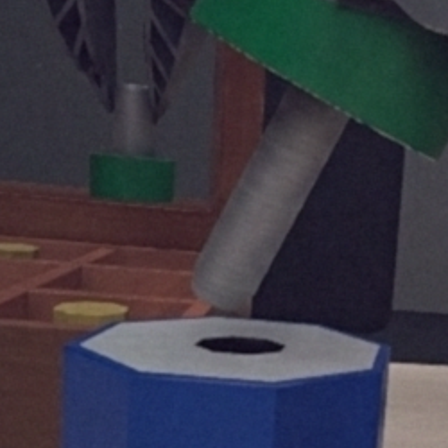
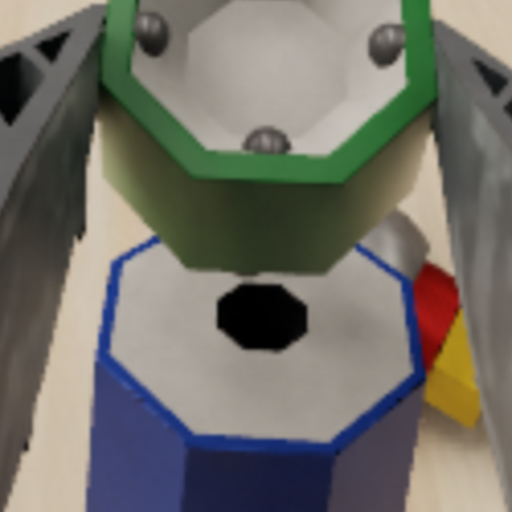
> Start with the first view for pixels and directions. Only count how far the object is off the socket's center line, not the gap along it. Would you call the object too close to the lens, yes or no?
Yes

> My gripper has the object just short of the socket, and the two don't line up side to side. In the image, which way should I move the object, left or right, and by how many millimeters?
Right, 3.4 mm

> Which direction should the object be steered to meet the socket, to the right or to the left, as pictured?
It should be steered to the right.

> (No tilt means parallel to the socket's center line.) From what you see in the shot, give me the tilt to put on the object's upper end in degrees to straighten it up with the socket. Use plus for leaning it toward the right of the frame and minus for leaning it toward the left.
-23°

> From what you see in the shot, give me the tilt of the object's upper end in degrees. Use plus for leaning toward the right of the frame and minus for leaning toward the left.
23°

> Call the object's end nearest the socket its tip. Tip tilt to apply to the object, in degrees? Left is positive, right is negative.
-23°
